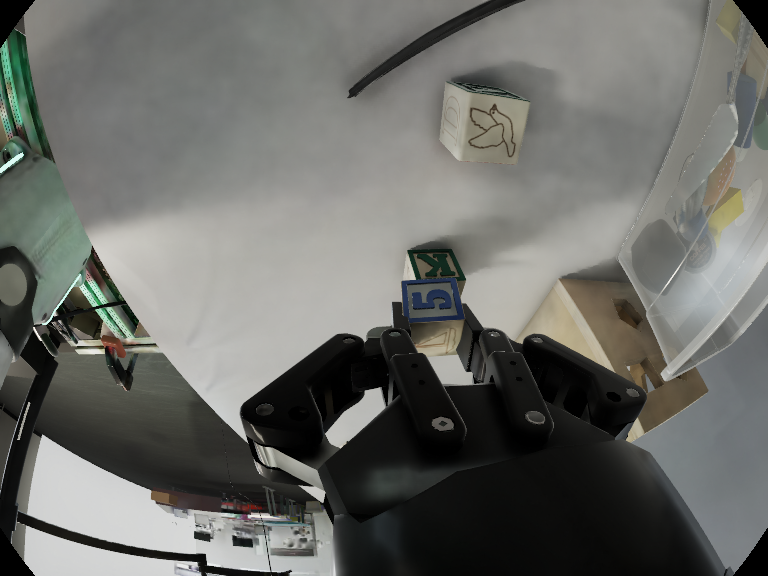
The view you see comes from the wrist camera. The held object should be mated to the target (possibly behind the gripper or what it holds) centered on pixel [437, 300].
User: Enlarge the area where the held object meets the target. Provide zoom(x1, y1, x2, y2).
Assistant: zoom(340, 250, 470, 380)
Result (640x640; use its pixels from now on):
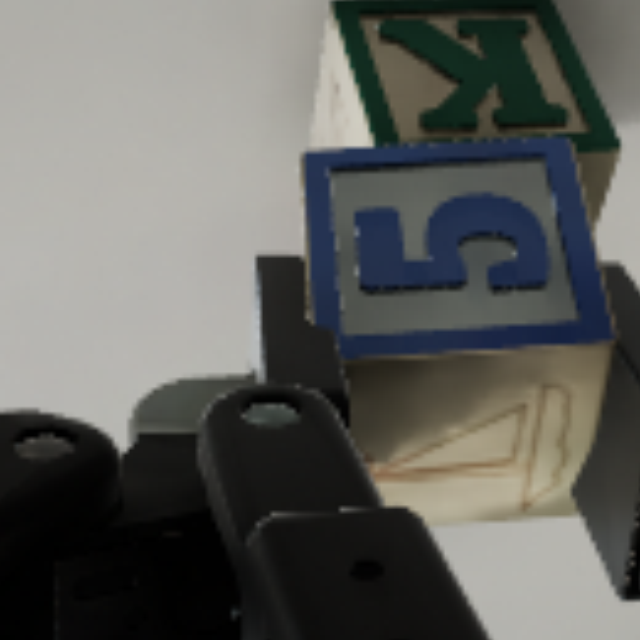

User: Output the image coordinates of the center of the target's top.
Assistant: [481, 248]

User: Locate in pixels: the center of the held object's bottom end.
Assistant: [432, 237]

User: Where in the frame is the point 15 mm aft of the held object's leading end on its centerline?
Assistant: [445, 339]

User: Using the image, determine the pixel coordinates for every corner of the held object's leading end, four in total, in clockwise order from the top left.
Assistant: [298, 147], [571, 133], [548, 316], [307, 330]

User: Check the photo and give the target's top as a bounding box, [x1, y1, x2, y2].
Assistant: [344, 147, 627, 341]

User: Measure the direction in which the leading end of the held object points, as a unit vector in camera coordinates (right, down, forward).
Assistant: [0.00, -0.71, 0.70]

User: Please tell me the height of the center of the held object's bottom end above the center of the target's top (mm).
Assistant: 2

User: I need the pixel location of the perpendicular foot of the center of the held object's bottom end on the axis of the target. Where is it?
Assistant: [486, 262]

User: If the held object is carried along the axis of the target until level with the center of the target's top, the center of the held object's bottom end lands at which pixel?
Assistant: [427, 223]

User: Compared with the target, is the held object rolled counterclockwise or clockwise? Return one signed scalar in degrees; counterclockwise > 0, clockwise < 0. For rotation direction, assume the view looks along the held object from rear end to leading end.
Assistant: +8

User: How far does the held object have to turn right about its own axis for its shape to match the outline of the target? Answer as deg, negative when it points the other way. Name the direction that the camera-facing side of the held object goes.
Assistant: +8

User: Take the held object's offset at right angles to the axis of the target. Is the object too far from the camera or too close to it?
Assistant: Too close to the camera, by 7 mm.

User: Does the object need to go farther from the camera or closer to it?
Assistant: Farther from the camera, by 7 mm.

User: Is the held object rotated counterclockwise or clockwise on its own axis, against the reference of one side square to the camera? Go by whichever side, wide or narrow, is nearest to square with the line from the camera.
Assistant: Clockwise

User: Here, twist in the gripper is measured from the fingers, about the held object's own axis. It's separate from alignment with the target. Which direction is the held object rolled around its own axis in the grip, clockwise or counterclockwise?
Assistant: Counterclockwise

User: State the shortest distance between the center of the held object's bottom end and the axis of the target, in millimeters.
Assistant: 9
